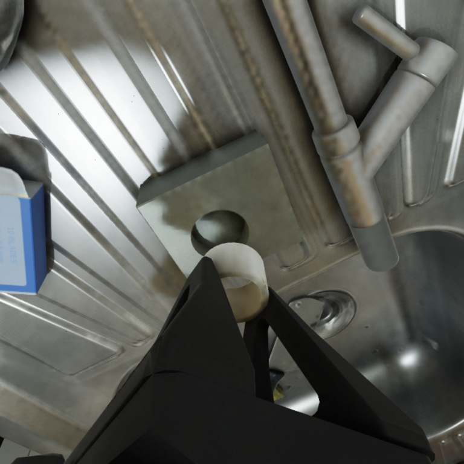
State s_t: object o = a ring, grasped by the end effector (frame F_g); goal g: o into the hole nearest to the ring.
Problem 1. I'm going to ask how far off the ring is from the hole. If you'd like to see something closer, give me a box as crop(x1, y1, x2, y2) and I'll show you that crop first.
crop(140, 140, 310, 310)
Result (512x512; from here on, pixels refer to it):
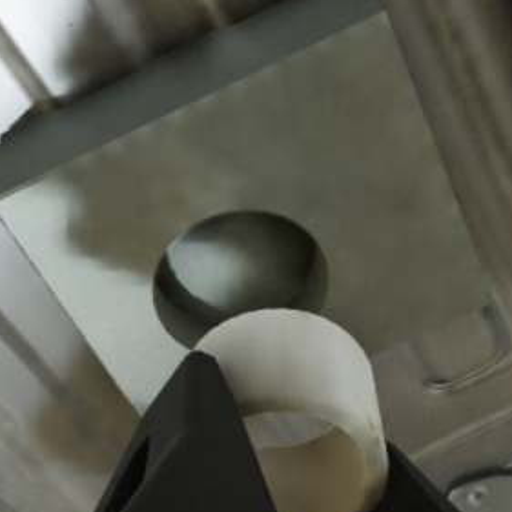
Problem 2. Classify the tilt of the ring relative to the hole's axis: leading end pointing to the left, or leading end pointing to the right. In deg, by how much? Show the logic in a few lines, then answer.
Leading end at (276, 385)
20 mm back along its center line: (280, 479)
If it were straight, that would be at (299, 476)
The difference has a component of 18.7 px to the left
At about 7.4 px/mm, that's 18.7 / 7.4 = 2.5 mm
Its back end leans asin(2.5 / 20) = 7° that way, so its leading end points to the right
So: 7° right
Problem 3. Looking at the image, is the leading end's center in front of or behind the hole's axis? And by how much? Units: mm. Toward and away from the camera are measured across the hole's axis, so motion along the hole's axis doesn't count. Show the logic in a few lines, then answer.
Leading end at (276, 385), hole at (241, 288)
Gap along the axis ≈ 27.8 mm
Pushed straight in, it lands at (252, 288)
Its miss has a component of 2.2 px away from the viewer
Scale that way ≈ 4.73 px/mm
Offset = 2.2 / 4.73 = 0.5 mm
So: 0.5 mm behind
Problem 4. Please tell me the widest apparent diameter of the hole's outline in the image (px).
177
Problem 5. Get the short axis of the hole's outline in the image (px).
148
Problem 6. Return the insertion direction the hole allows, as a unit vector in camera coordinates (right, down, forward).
[-0.16, -0.52, 0.84]
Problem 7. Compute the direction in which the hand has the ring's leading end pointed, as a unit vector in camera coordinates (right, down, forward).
[-0.03, -0.54, 0.84]
